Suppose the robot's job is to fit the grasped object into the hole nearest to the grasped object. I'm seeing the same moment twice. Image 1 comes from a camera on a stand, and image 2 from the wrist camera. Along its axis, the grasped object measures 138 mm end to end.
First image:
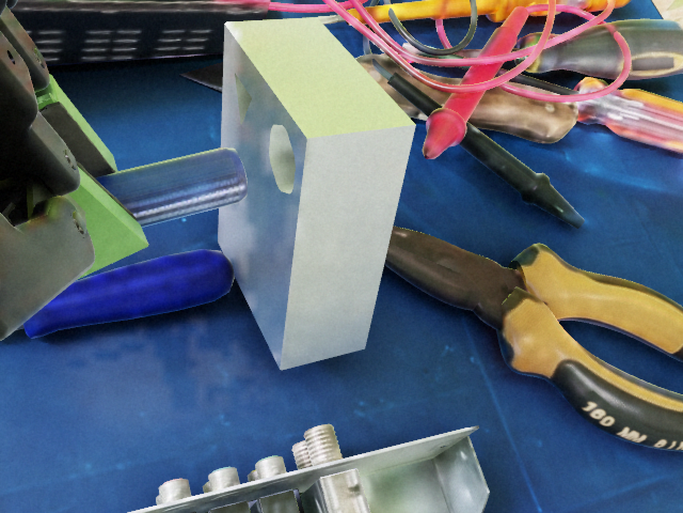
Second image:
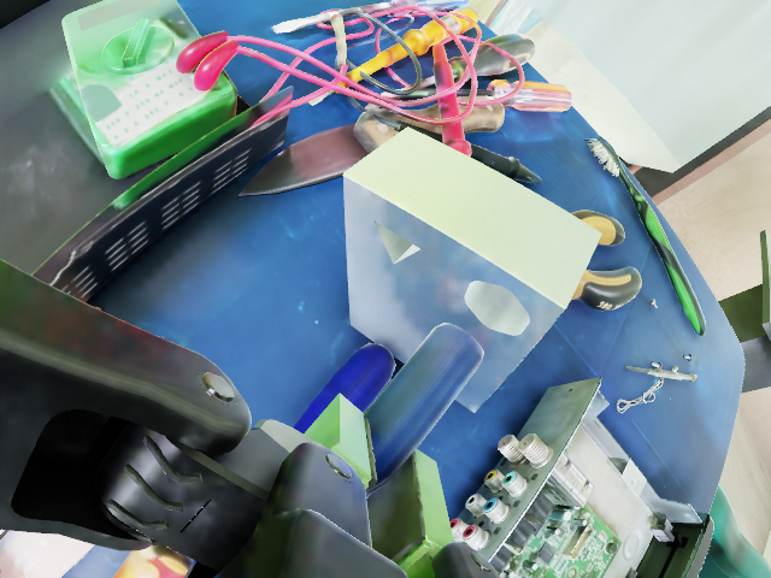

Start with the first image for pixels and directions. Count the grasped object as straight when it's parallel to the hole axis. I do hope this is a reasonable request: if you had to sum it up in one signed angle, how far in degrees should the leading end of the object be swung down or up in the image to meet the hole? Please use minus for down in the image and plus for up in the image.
-6°
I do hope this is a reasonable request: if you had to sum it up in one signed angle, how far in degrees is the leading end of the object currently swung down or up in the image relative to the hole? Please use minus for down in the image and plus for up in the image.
+6°
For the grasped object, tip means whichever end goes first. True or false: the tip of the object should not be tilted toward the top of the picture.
True
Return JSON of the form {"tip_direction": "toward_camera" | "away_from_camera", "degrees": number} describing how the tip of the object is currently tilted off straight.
{"tip_direction": "toward_camera", "degrees": 6}
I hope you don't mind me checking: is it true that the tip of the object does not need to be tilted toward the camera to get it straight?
Yes
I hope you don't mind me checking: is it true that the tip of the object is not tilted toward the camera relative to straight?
No
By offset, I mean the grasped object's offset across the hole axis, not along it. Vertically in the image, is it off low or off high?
Low
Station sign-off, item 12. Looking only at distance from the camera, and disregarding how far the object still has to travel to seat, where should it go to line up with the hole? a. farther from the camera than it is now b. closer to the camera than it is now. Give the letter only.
b
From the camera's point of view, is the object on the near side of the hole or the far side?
The far side.
